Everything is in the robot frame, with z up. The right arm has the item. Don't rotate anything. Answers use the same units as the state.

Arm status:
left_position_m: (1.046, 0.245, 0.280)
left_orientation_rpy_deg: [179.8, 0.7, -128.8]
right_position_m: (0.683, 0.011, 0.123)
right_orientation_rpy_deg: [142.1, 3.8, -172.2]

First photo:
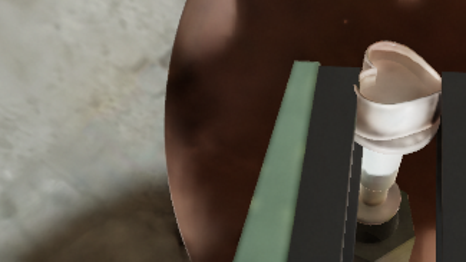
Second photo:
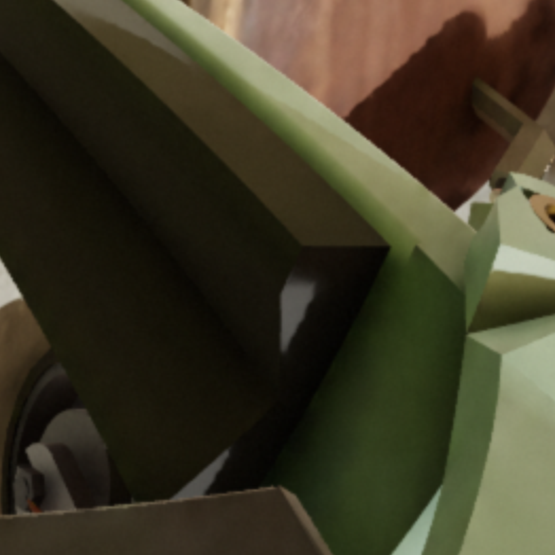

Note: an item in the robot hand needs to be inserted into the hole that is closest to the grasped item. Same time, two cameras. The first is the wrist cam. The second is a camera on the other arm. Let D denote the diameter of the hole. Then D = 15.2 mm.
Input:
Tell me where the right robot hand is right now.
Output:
(0.683, 0.011, 0.123)
